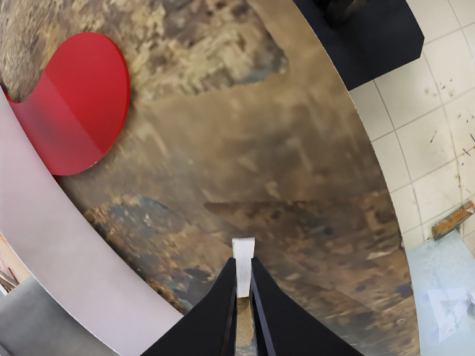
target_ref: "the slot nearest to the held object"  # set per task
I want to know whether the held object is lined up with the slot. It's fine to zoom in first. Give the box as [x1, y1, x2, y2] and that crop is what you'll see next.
[190, 240, 290, 340]
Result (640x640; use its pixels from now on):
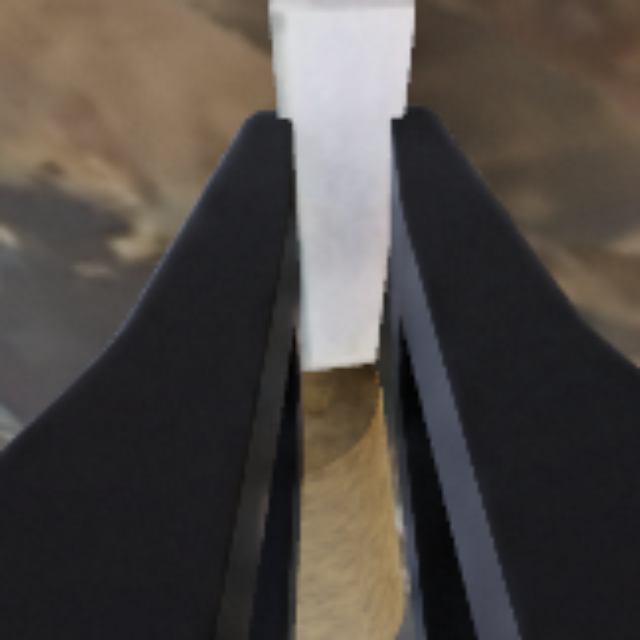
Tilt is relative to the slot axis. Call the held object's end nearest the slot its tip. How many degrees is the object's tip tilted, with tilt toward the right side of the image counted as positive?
-5°
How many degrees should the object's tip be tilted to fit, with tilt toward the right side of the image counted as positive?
5°
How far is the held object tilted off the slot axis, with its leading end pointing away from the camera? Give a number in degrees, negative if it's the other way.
1
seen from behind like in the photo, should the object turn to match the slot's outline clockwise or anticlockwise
clockwise
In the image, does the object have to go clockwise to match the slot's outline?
Yes.
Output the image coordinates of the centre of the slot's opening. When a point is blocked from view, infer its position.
(275, 397)
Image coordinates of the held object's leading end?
(338, 360)
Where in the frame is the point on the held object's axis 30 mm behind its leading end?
(339, 85)
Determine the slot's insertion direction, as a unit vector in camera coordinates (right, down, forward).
[0.10, 0.92, 0.39]
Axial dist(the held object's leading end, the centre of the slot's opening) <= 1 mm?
no
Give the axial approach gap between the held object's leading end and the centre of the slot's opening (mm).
3.9 mm
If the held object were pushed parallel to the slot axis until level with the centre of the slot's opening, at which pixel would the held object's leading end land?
(342, 389)
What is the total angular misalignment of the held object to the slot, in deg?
5°
